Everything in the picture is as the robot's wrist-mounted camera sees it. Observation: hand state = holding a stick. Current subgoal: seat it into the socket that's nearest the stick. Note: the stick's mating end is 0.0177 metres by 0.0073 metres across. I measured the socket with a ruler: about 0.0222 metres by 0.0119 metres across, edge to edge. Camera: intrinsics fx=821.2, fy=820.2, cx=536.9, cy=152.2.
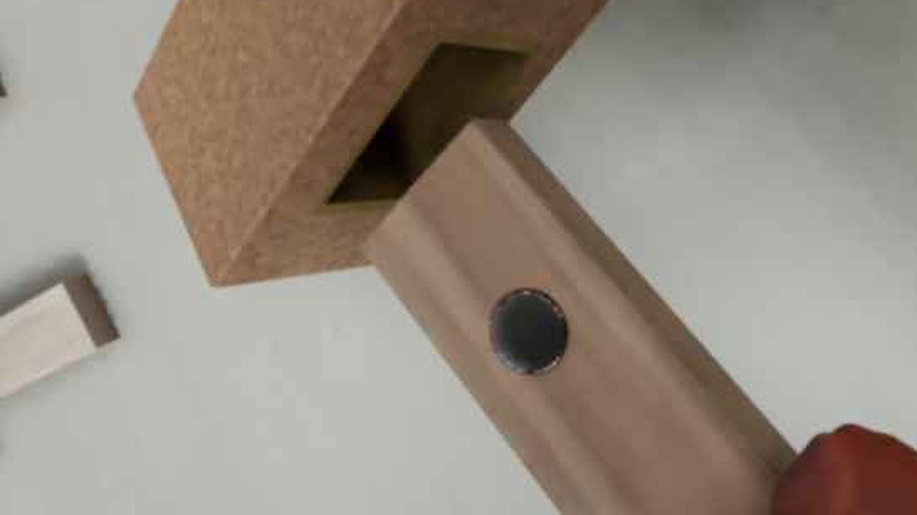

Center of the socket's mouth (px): [426, 129]
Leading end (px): [432, 181]
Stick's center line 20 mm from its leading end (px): [562, 341]
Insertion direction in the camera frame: [-0.51, -0.75, 0.42]
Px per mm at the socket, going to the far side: 5.2
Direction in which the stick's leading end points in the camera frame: [-0.63, -0.72, 0.29]
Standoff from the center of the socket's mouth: 4.0 mm
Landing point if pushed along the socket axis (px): [414, 151]
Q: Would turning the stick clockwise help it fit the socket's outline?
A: No.
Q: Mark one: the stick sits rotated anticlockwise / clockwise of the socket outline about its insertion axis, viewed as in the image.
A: clockwise
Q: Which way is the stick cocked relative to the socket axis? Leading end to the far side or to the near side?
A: Near side
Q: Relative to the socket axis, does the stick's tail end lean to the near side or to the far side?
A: Far side
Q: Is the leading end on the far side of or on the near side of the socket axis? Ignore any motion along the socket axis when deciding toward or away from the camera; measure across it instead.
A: Far side
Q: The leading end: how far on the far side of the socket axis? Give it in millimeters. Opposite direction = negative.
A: 2.4
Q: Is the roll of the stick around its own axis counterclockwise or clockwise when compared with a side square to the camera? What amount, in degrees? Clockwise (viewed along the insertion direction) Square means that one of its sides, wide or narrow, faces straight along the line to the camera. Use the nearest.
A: Counterclockwise, 25°
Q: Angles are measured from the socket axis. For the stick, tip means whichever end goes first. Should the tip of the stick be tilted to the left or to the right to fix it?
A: The tip should be tilted to the right.
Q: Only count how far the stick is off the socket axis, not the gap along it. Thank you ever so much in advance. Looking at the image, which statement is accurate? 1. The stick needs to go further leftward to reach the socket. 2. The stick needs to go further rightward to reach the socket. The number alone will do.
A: 2
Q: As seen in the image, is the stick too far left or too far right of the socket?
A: Too far left
